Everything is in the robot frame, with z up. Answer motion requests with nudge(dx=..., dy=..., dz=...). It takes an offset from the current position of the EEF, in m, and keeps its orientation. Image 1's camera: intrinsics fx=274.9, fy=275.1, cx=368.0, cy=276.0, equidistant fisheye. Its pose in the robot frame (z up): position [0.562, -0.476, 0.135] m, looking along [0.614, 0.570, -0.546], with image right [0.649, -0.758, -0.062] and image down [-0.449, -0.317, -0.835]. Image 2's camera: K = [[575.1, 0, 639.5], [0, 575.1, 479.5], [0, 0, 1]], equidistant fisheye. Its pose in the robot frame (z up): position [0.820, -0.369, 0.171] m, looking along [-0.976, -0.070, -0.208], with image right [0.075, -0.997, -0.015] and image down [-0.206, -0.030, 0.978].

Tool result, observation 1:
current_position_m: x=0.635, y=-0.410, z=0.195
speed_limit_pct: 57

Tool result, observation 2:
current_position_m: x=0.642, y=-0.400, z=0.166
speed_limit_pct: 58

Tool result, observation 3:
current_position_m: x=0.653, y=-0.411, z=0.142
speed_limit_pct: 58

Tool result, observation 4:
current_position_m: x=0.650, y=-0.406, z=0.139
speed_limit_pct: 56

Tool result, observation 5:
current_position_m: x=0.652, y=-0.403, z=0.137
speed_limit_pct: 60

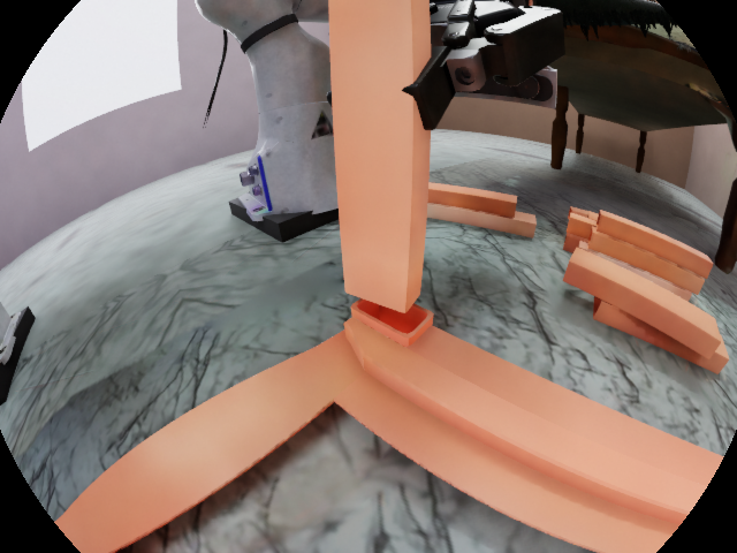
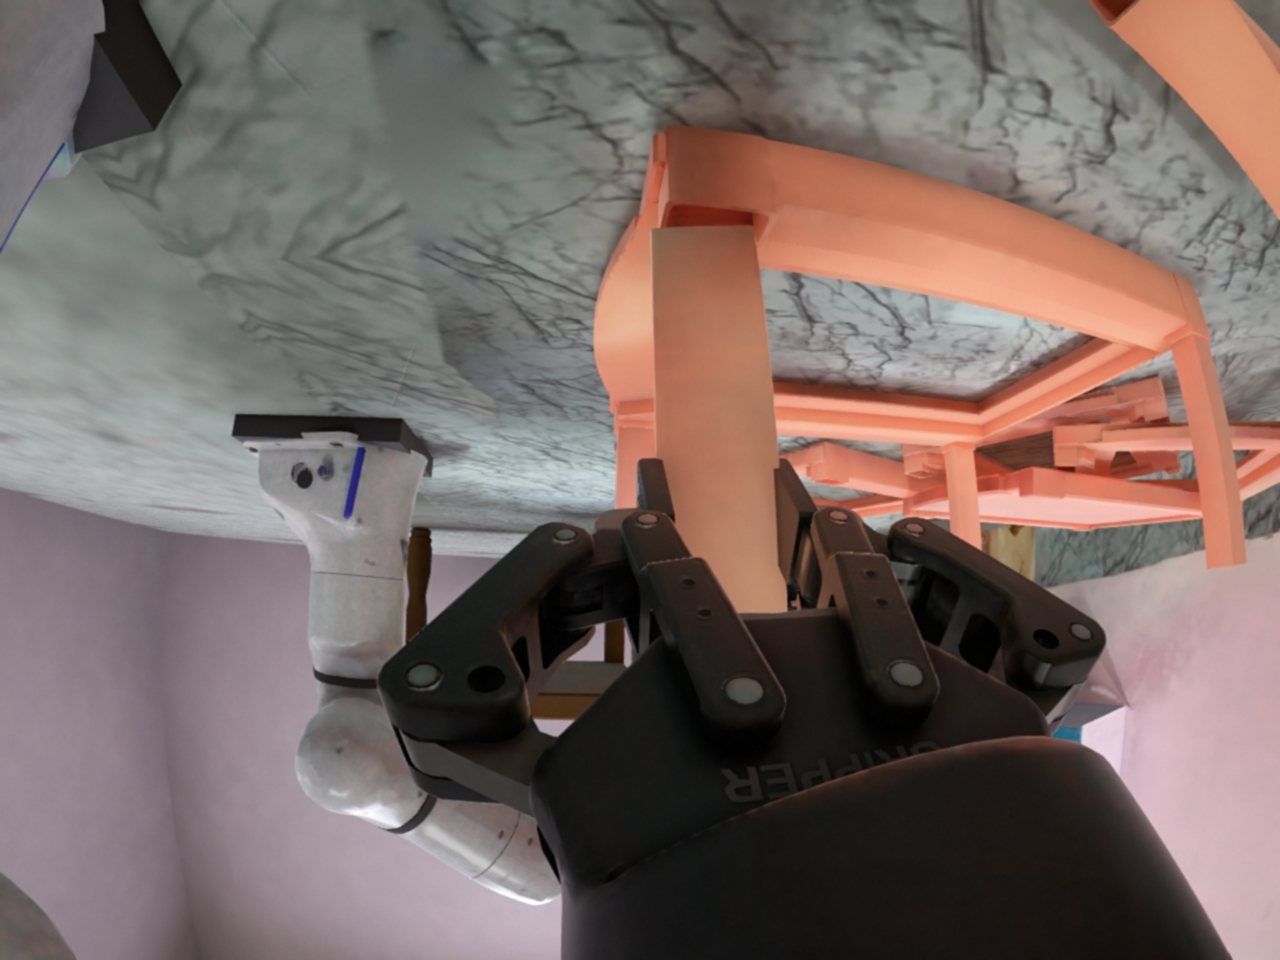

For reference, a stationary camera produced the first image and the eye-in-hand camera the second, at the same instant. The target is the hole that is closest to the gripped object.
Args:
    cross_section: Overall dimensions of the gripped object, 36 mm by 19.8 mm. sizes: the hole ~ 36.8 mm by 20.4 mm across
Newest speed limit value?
60%
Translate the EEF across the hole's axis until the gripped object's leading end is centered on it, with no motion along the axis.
nudge(dx=0.000, dy=-0.006, dz=0.000)
